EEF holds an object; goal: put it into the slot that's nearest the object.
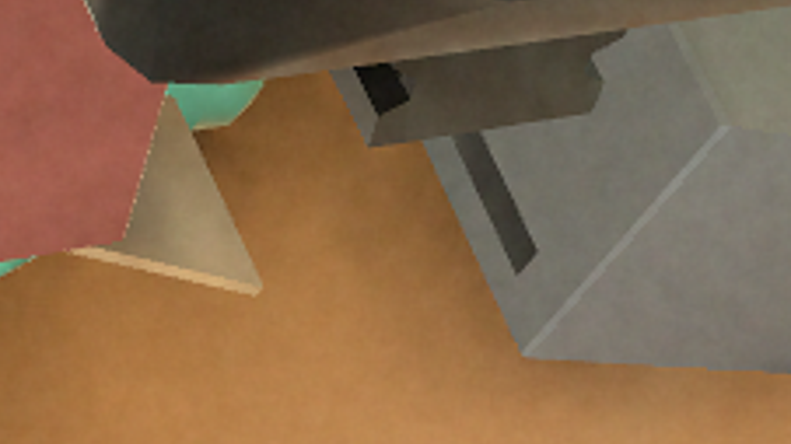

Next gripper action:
Tilt the object's rear end 7° down in the image and 12° away from the camera, pivoting on its leading end. Move the object 5 mm up in the image and 2 mm towards the camera. Then push it straight in.
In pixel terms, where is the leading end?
[214, 195]
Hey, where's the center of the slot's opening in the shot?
[480, 166]
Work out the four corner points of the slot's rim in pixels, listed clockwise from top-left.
[445, 58], [538, 251], [517, 276], [426, 84]
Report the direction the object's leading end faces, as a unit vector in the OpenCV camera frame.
[0.47, 0.11, 0.88]
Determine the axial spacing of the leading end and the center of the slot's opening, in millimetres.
23 mm
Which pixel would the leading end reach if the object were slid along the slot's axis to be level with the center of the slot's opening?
[461, 222]
